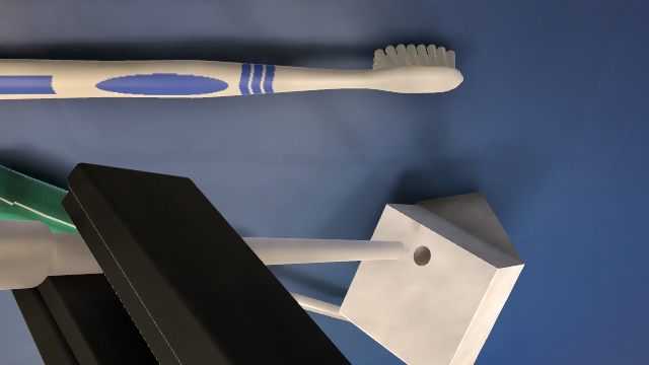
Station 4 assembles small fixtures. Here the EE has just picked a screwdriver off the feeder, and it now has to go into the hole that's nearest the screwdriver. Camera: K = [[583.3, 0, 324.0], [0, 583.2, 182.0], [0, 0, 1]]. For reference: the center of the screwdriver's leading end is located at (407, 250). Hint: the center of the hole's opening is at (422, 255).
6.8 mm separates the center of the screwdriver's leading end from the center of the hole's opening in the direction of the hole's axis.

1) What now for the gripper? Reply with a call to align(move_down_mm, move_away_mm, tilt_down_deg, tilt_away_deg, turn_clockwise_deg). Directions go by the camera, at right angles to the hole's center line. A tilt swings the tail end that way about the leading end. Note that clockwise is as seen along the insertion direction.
align(2.5, -1.8, 2, 6, 0)
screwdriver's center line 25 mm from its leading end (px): (377, 249)
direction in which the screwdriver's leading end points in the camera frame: [0.50, 0.10, 0.86]
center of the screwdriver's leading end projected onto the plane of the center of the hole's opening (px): (416, 249)
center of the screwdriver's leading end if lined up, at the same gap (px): (413, 256)
